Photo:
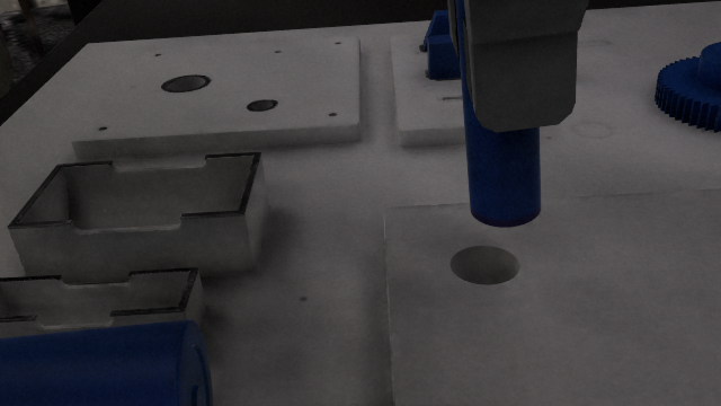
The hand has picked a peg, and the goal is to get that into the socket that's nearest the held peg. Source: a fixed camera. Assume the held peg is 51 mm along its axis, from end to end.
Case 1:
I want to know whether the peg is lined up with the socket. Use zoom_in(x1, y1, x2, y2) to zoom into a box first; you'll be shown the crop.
zoom_in(330, 30, 640, 340)
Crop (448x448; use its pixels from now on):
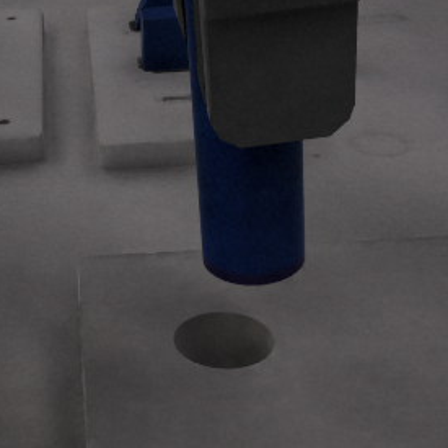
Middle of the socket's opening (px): (223, 338)
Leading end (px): (253, 260)
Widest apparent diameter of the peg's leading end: 102 px
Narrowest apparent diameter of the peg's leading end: 53 px
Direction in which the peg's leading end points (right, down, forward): [0.14, 0.86, 0.50]
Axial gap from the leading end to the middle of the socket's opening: 18.8 mm
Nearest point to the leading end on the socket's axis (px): (225, 243)
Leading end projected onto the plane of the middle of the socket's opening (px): (250, 357)
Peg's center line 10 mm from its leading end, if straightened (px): (255, 204)
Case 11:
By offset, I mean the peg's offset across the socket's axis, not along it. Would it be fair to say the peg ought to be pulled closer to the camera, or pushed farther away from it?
pushed
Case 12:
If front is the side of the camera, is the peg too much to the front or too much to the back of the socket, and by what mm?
Too much to the front, 5.0 mm.
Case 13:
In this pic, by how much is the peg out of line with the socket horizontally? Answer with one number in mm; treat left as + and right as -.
-4.5 mm
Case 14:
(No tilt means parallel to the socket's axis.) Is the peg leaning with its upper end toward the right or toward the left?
Its upper end is leaning toward the left.
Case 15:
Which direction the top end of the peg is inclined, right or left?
It is inclined to the left.
